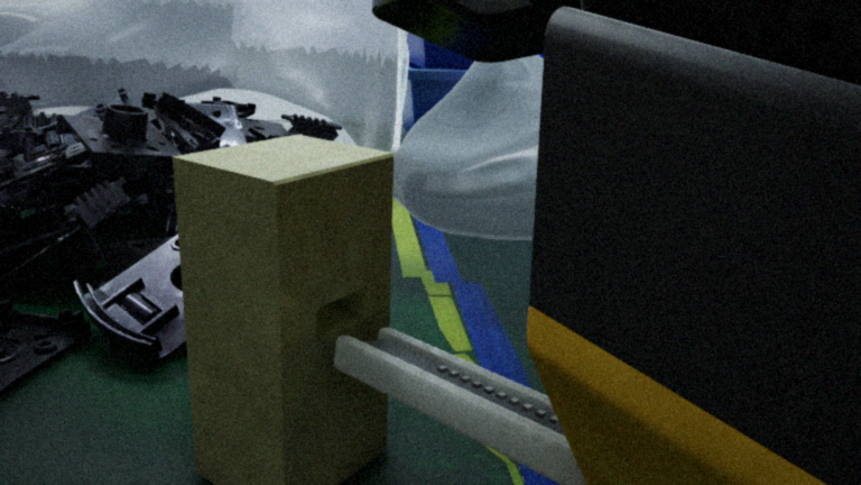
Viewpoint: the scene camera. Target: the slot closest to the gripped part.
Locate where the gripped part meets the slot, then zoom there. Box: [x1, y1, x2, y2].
[260, 115, 630, 485]
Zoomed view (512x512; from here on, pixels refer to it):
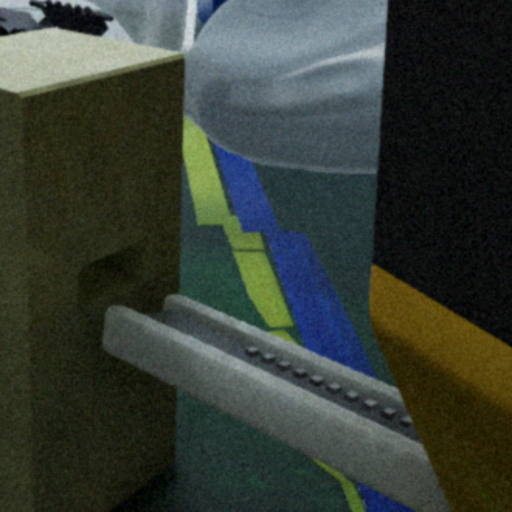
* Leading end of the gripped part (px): [138, 319]
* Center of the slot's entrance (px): [114, 275]
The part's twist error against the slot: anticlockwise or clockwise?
The twist error is clockwise.
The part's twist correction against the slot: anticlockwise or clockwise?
The twist correction is anticlockwise.
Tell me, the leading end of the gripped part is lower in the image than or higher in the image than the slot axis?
Lower
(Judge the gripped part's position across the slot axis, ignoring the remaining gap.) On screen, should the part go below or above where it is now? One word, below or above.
above
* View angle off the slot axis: 52.8 deg
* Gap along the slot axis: 0.0064 m
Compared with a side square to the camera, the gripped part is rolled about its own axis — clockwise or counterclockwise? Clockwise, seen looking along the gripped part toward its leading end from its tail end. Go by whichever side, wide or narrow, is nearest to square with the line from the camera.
Counterclockwise
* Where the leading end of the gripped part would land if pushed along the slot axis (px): [106, 306]
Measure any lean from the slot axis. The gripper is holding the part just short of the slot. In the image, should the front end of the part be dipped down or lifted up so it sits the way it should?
down
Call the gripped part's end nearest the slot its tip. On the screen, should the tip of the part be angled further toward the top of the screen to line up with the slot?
No
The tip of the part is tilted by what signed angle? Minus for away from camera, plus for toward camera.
-6.5°
